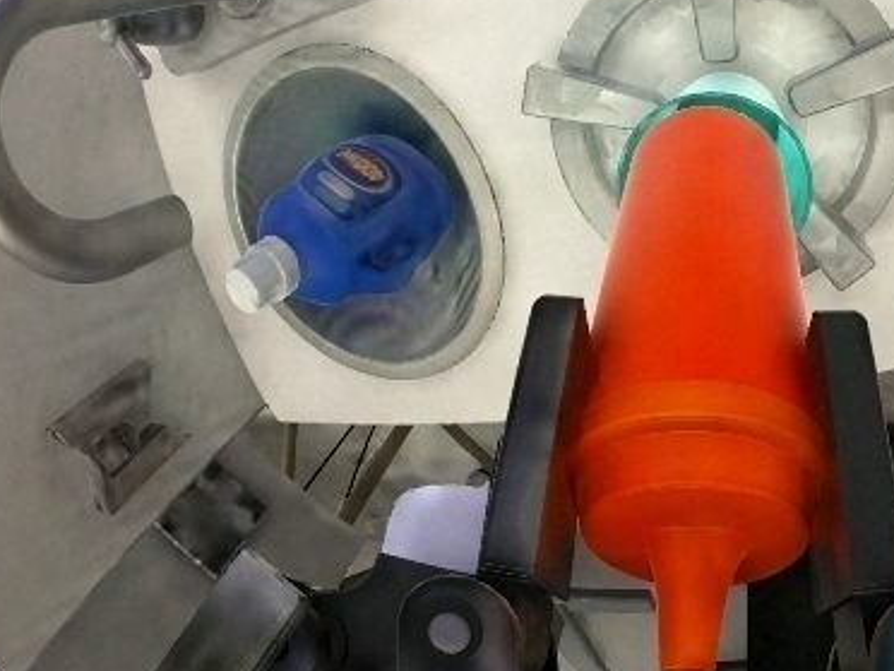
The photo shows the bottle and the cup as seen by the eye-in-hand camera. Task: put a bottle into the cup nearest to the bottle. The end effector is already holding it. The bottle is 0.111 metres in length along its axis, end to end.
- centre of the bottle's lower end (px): (706, 173)
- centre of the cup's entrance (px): (713, 190)
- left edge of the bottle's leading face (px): (632, 161)
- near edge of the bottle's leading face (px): (722, 105)
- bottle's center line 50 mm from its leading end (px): (701, 317)
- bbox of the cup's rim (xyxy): [622, 97, 807, 274]
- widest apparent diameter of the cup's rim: 187 px
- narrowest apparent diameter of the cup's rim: 176 px
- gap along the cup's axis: 4.0 mm
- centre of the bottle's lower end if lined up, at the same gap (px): (712, 195)
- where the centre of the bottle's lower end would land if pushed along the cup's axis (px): (707, 168)
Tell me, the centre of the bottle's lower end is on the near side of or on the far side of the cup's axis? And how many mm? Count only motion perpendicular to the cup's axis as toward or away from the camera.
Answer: near side, 5.1 mm
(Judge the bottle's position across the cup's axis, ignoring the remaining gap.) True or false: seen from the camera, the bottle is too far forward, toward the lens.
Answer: True
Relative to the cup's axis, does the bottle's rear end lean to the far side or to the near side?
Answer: far side
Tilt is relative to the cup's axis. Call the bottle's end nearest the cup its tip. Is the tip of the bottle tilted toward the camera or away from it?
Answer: toward
